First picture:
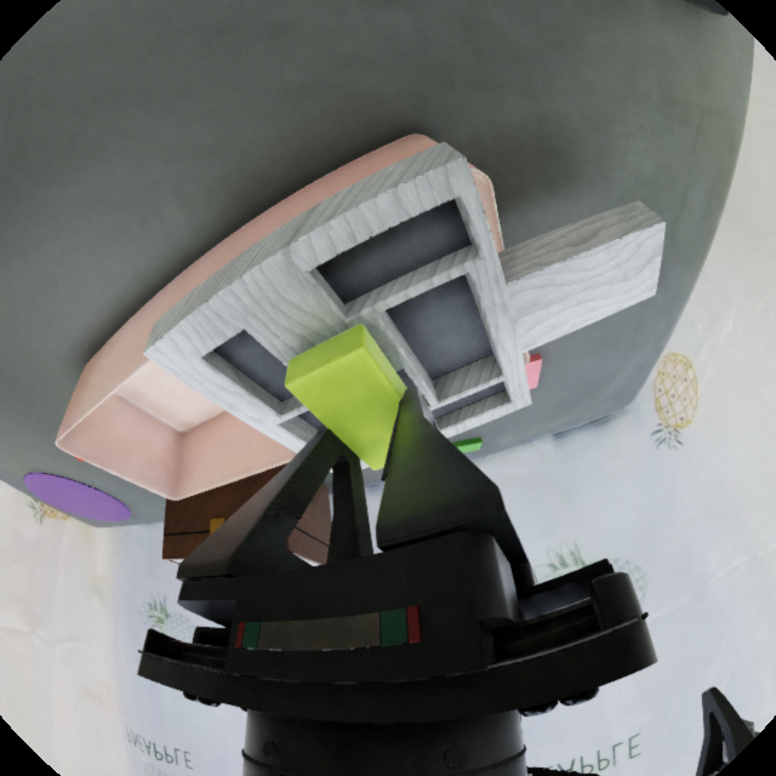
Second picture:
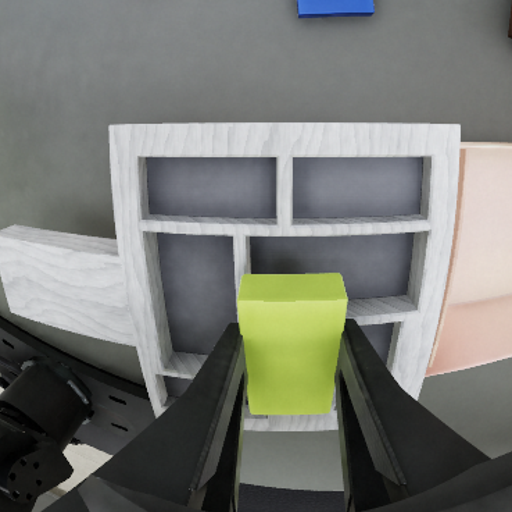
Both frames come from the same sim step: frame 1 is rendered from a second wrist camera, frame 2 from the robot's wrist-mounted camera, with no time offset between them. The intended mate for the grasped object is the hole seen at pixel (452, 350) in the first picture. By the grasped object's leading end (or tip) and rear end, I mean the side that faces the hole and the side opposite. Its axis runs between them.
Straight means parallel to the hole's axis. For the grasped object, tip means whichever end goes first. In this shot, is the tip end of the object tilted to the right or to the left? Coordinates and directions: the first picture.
It's tilted to the right.
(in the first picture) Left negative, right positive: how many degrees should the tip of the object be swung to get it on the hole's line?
-2°
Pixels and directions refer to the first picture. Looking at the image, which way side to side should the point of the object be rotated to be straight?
Left
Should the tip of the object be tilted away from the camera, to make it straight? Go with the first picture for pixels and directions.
No
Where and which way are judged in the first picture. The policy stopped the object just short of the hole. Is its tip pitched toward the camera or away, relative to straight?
Its tip is pitched away from the camera.
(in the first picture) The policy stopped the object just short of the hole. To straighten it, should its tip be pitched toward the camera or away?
Its tip should be pitched toward the camera.
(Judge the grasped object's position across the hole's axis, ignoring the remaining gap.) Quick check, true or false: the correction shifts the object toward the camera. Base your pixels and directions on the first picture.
True
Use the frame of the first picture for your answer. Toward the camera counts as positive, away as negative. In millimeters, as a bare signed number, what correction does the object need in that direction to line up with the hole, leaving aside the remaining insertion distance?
3.1
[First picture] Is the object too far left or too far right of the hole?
left
